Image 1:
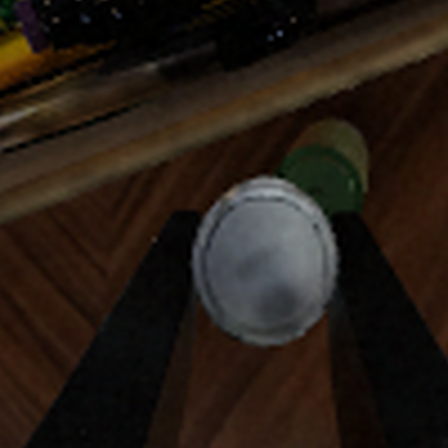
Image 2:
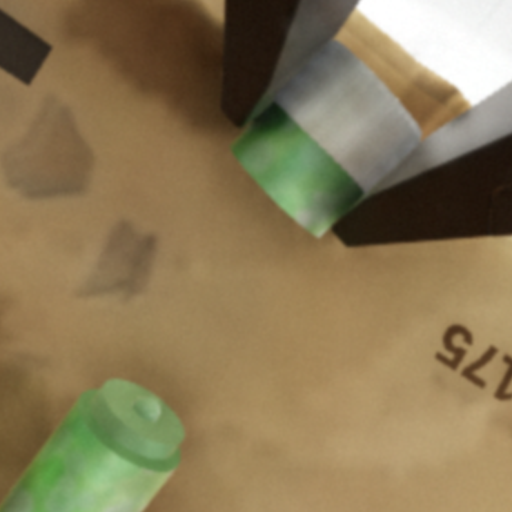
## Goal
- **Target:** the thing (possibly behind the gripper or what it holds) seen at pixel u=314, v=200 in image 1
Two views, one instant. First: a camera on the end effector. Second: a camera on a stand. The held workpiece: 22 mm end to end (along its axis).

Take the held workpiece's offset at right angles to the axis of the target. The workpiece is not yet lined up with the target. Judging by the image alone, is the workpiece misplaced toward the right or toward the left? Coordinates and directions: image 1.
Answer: Toward the left

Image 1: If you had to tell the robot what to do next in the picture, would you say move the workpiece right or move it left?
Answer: I'd say move it right.

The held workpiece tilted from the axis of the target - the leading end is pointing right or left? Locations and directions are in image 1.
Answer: Left

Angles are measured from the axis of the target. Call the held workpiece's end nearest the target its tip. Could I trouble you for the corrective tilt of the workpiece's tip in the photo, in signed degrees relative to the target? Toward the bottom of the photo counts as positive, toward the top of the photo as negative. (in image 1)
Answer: -7°

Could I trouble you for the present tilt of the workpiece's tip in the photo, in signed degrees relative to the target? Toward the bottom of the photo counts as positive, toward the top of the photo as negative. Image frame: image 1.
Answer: +7°

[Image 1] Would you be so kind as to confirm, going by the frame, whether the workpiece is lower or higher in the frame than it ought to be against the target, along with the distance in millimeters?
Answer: Higher, 3 mm

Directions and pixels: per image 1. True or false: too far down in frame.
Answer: False
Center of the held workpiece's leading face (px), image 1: (265, 243)
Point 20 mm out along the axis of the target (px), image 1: (307, 229)
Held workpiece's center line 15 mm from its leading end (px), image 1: (267, 259)
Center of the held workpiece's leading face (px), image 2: (274, 192)
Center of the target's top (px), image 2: (152, 401)
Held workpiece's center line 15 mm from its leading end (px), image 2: (348, 120)
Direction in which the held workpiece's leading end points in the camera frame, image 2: [-0.73, 0.67, 0.14]
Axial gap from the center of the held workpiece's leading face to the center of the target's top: 38 mm
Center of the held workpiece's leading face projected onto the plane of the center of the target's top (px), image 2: (129, 375)
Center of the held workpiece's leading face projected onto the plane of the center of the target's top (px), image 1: (287, 186)
